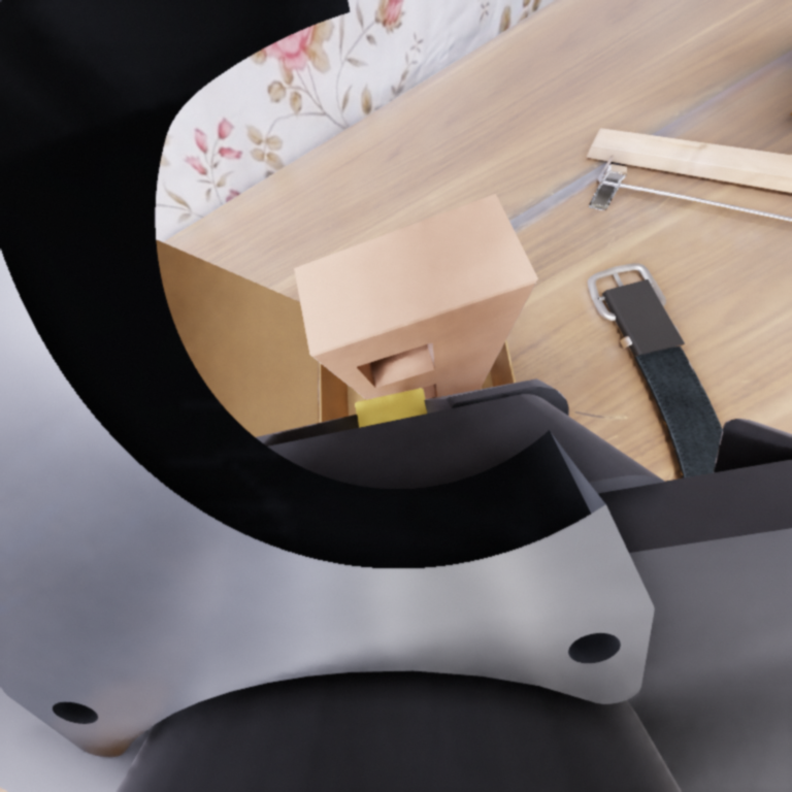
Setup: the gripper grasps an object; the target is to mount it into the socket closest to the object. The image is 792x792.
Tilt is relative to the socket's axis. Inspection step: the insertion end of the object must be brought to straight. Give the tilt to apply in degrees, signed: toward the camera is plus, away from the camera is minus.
-4°

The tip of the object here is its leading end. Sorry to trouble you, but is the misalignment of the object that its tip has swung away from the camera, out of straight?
No

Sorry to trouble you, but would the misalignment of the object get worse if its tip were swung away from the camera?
No

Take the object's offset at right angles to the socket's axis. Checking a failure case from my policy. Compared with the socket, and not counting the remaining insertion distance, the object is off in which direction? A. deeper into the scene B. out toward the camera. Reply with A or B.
A

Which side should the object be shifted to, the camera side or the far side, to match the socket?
The camera side, 4.4 mm.

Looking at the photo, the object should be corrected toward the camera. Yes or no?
Yes

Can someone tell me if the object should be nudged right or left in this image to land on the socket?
It should be nudged right.

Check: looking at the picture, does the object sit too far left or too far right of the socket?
Too far left

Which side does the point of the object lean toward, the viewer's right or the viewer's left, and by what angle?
The viewer's right, 4°

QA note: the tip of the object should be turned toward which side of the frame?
Left
